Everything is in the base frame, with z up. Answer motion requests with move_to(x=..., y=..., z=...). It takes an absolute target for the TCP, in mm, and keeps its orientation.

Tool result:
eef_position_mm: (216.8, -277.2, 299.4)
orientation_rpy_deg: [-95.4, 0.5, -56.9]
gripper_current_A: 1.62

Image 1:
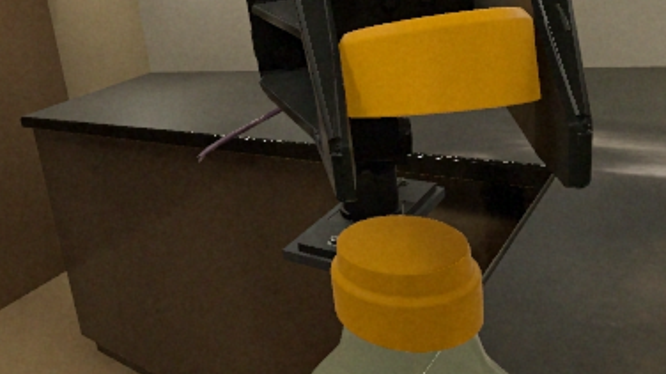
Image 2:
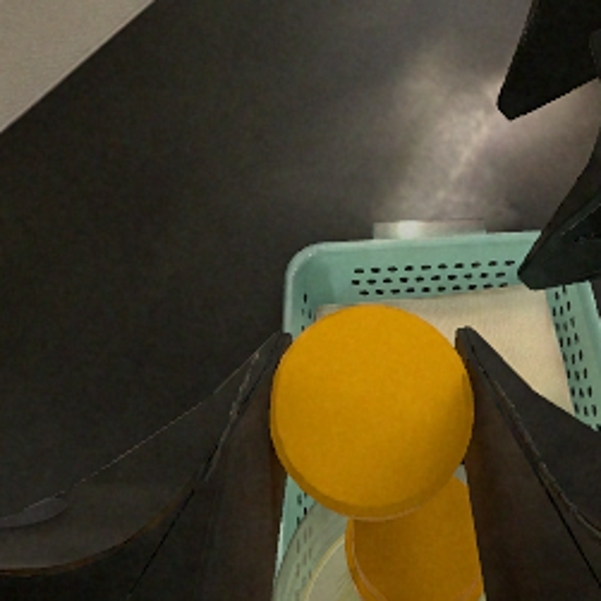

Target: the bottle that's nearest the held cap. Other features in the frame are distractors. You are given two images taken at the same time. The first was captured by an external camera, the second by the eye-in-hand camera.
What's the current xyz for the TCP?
(216.8, -277.2, 299.4)

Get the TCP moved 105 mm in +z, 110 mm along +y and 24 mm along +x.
move_to(x=240.8, y=-167.2, z=404.4)

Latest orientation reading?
[-95.4, 0.5, -56.9]

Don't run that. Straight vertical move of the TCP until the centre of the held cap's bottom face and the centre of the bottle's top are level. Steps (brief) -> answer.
Now at (216.8, -277.2, 299.4)
Move by (0.0, 0.0, -33.1)
x: 216.8 + 0.0 = 216.8
y: -277.2 + 0.0 = -277.2
z: 299.4 - 33.1 = 266.3
=> move_to(x=216.8, y=-277.2, z=266.3)
